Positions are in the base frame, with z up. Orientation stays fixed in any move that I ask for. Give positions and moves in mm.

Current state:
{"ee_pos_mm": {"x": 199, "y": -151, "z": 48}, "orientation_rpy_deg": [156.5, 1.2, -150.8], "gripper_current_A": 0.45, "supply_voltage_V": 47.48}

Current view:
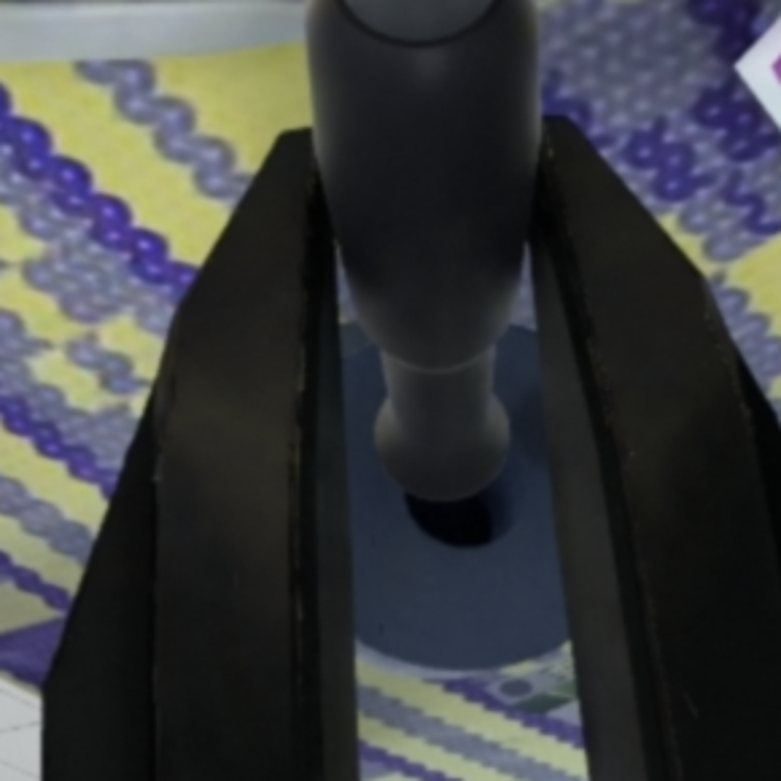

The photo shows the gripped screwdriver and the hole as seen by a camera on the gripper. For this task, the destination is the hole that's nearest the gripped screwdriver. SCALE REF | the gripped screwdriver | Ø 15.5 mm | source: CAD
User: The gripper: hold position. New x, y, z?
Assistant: {"x": 199, "y": -151, "z": 48}
